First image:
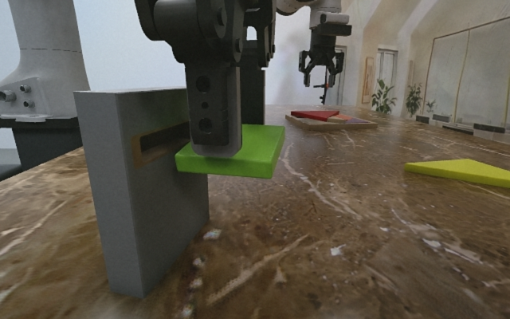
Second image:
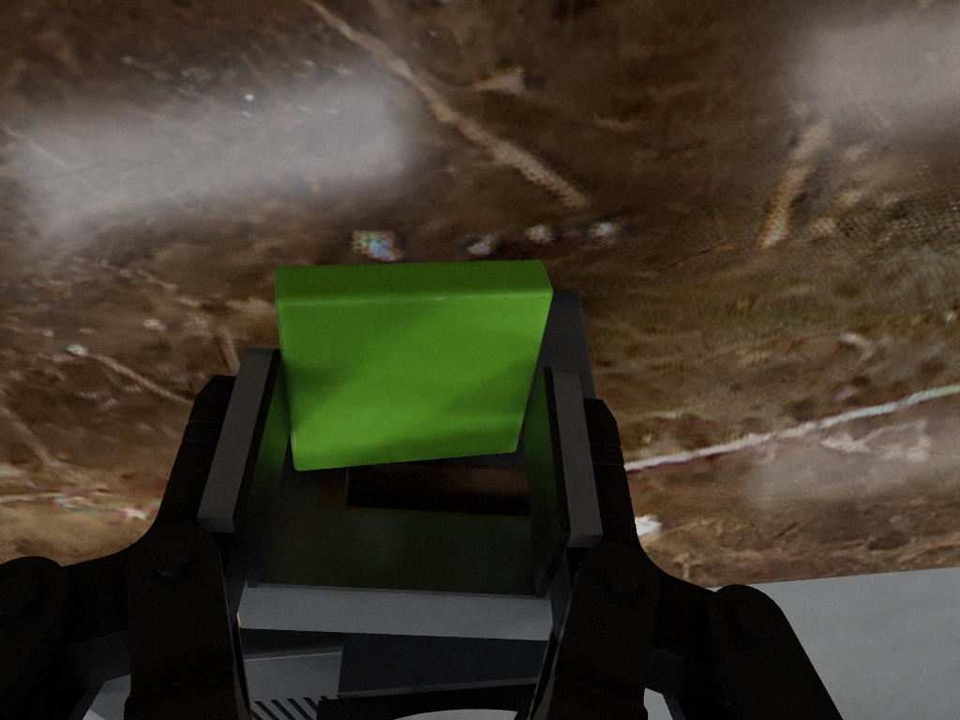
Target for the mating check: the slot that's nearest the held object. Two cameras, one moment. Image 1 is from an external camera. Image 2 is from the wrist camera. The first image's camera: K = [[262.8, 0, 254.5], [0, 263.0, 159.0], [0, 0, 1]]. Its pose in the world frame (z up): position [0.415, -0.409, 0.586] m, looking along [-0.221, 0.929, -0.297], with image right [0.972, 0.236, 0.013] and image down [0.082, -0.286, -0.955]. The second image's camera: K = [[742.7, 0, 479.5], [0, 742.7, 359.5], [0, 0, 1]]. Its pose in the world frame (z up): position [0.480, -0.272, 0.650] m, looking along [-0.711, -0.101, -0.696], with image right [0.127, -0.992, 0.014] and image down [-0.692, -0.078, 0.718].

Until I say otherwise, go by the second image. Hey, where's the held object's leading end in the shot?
(406, 445)
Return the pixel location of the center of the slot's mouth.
(459, 489)
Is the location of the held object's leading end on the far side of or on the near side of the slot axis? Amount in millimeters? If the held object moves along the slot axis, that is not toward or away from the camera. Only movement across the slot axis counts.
5 mm to the far side
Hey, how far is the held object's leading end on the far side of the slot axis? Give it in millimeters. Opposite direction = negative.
5
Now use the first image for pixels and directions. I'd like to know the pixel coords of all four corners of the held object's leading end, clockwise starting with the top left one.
(173, 155), (210, 122), (211, 136), (176, 172)
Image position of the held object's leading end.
(195, 144)
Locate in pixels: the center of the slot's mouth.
(171, 138)
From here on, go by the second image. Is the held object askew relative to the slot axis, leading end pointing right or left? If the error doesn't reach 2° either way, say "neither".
neither
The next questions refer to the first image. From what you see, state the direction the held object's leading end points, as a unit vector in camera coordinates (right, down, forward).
[-0.97, -0.07, 0.22]
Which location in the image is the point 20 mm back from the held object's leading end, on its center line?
(228, 146)
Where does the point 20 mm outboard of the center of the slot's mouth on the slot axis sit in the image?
(206, 140)
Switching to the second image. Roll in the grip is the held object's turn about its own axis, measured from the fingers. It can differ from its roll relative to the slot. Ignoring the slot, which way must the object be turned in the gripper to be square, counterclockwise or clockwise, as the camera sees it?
It must be turned clockwise in the gripper.
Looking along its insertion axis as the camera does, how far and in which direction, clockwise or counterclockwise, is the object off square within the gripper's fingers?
It's 10° counterclockwise off square in the fingers.
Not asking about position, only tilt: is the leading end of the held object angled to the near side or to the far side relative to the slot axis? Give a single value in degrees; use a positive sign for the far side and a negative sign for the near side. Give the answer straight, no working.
1
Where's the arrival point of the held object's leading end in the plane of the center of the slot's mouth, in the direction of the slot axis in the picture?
(404, 465)
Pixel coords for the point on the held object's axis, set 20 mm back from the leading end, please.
(411, 385)
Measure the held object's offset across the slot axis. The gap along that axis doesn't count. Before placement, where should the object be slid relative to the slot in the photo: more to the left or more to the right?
It should be slid more to the right.
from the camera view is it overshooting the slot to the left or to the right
to the left
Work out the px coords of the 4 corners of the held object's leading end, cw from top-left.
(293, 436), (507, 420), (516, 454), (294, 473)
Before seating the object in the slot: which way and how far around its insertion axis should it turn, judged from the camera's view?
clockwise 10°
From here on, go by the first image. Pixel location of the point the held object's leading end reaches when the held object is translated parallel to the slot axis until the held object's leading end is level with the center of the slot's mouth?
(183, 143)
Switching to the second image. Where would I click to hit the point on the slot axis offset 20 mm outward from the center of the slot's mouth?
(470, 434)
